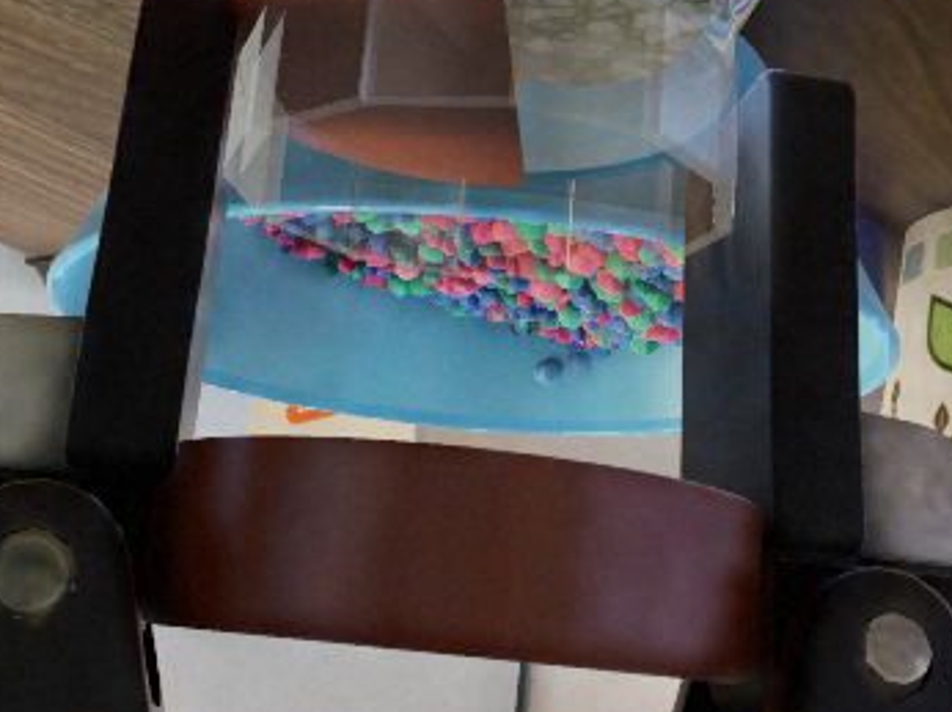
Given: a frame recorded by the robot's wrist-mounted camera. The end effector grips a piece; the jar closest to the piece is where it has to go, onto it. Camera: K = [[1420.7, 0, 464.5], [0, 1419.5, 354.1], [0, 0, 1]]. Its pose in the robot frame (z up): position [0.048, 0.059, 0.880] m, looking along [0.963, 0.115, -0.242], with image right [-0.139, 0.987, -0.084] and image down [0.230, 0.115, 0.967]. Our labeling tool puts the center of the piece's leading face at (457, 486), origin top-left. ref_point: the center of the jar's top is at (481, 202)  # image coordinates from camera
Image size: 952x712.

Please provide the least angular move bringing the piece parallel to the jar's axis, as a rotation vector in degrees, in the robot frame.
[0, -2, 0]

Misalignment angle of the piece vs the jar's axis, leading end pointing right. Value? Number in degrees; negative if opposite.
1

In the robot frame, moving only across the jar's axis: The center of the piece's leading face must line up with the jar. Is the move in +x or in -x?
-x

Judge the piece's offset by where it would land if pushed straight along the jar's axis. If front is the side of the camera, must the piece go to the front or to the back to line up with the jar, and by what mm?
To the front, 3.4 mm.

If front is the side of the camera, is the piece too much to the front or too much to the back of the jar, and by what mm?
Too much to the back, 3.4 mm.

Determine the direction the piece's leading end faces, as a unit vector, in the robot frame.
[-0.04, 0.01, -1.00]

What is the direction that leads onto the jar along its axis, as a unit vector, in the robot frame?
[0.00, 0.00, -1.00]

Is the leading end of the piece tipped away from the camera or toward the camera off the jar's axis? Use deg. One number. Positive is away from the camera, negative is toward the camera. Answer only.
-2

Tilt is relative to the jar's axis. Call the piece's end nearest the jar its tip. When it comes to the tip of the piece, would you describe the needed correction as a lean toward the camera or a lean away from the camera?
Away
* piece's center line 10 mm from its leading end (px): (444, 622)
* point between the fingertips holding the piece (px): (489, 59)
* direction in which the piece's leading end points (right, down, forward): [0.09, -0.97, 0.21]
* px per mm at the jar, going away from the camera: 4.6
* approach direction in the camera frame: [0.08, -0.97, 0.24]
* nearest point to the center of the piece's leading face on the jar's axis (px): (457, 479)
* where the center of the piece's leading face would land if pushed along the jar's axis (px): (480, 217)
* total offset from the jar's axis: 0.0034 m
